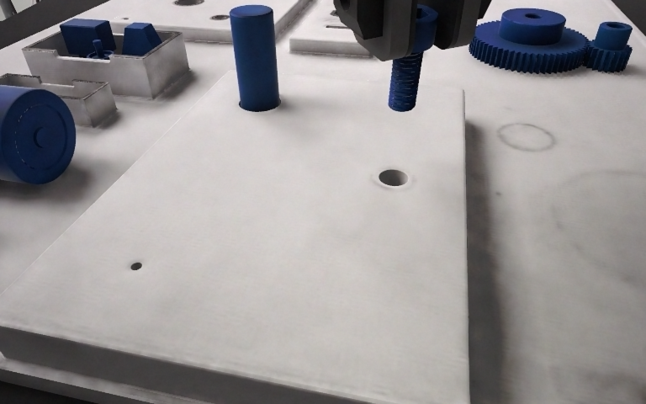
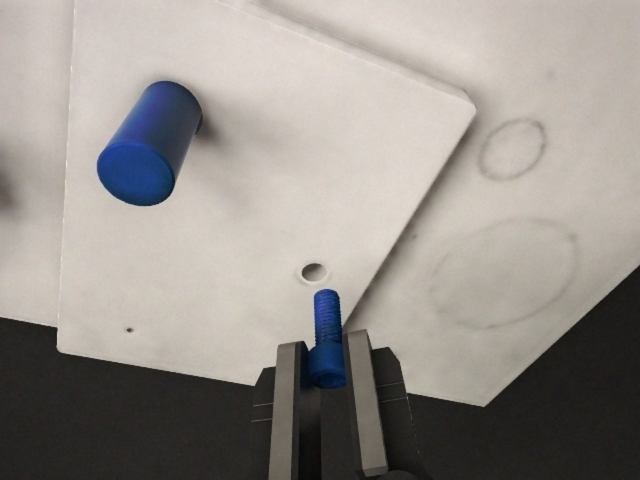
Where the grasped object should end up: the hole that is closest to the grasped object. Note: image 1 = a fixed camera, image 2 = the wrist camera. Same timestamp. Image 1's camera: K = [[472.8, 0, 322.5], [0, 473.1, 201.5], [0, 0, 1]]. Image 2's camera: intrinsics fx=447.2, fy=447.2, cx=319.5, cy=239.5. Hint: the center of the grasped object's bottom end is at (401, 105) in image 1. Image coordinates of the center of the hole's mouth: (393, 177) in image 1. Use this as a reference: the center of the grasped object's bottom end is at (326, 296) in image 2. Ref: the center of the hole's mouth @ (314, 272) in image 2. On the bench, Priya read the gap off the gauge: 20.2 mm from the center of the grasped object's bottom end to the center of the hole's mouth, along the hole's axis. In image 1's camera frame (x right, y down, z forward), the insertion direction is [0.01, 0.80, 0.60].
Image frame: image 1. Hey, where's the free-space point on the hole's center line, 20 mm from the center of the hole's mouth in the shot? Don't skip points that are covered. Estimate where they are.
(399, 119)
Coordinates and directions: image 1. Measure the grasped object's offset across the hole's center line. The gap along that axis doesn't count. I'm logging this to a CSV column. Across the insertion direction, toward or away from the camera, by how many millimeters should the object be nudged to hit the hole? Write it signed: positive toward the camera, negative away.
8.9
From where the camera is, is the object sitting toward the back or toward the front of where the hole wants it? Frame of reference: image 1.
back
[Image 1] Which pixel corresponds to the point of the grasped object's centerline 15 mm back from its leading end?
(407, 59)
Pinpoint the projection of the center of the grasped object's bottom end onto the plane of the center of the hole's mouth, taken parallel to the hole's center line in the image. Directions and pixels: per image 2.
(322, 255)
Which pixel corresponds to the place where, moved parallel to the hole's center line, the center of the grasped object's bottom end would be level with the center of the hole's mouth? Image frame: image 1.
(396, 162)
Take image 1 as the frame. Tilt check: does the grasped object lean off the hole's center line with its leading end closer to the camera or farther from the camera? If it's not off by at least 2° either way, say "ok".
farther
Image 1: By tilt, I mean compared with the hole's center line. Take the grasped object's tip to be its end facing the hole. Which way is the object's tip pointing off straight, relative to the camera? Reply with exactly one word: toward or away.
away
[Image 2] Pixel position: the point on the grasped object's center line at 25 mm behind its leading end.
(330, 369)
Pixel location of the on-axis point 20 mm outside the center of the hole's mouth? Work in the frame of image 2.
(316, 314)
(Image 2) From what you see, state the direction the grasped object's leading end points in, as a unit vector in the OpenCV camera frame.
[-0.04, -0.73, 0.68]
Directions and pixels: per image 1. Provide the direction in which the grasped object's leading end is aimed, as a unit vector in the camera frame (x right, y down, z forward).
[0.01, 0.71, 0.71]
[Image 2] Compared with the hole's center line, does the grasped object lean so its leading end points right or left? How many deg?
right, 1°
